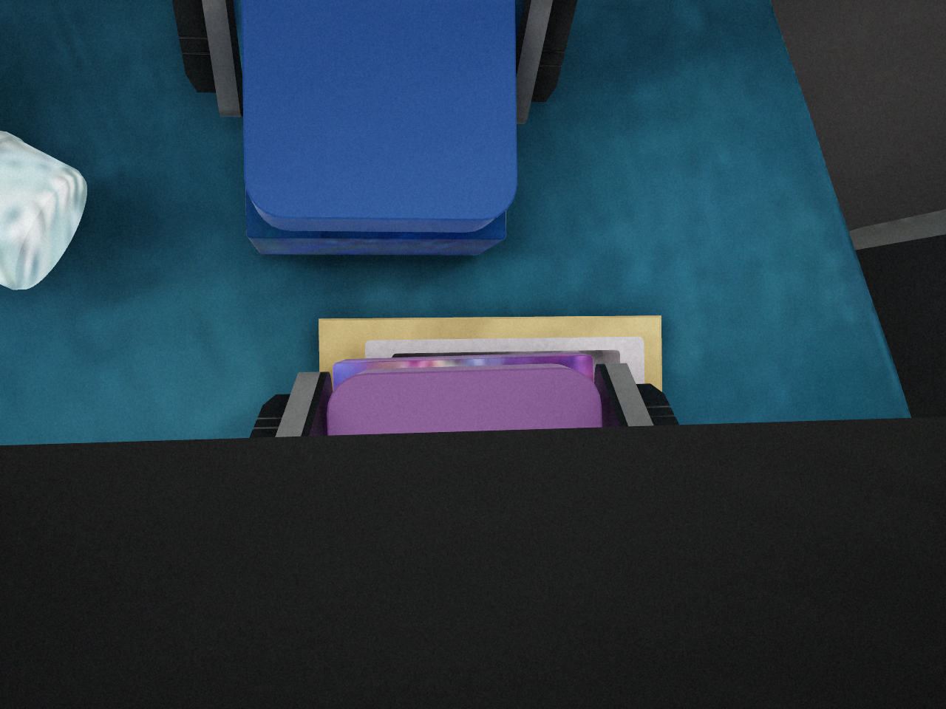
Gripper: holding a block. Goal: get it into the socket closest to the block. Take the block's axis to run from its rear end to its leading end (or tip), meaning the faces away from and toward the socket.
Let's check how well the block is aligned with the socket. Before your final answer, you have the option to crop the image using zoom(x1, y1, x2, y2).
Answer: zoom(230, 139, 800, 709)
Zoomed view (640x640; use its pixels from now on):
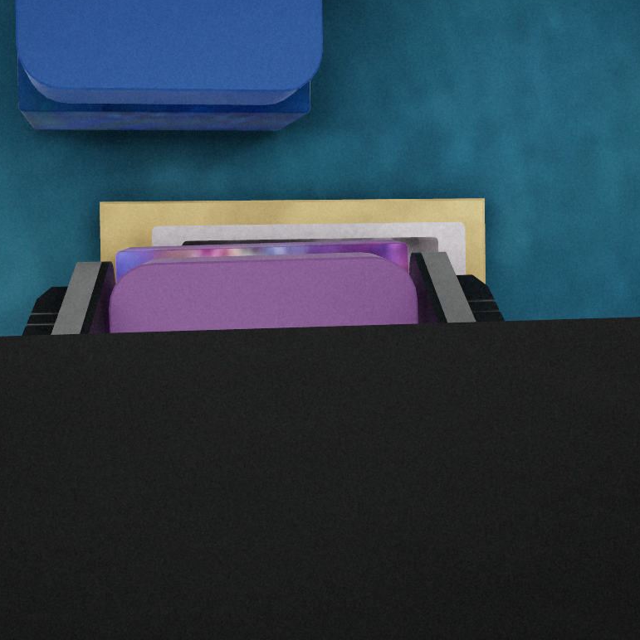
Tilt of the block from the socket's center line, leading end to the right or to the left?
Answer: Right
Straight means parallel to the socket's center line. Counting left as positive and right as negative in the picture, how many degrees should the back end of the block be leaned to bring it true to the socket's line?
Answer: -9°
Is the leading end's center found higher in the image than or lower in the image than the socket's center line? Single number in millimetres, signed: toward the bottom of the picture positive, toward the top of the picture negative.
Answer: 0.4
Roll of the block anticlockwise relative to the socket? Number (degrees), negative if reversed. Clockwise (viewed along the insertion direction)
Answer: 1
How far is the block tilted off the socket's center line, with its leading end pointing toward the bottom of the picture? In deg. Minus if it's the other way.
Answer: -1
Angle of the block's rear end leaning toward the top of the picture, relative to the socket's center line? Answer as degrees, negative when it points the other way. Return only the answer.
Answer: -1
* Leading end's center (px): (263, 311)
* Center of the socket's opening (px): (313, 305)
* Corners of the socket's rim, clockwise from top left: (181, 240), (438, 236), (439, 367), (183, 378)
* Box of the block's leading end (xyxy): [126, 239, 399, 382]
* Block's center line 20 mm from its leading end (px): (263, 320)
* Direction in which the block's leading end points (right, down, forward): [-0.01, -0.03, 1.00]
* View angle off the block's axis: 6°
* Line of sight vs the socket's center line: 13°
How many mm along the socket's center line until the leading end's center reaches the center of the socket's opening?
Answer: Unclear when looking along the axis: probably 0 to 15 mm. A look from the side would settle it.
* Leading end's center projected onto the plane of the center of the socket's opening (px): (258, 308)
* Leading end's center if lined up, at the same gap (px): (320, 308)
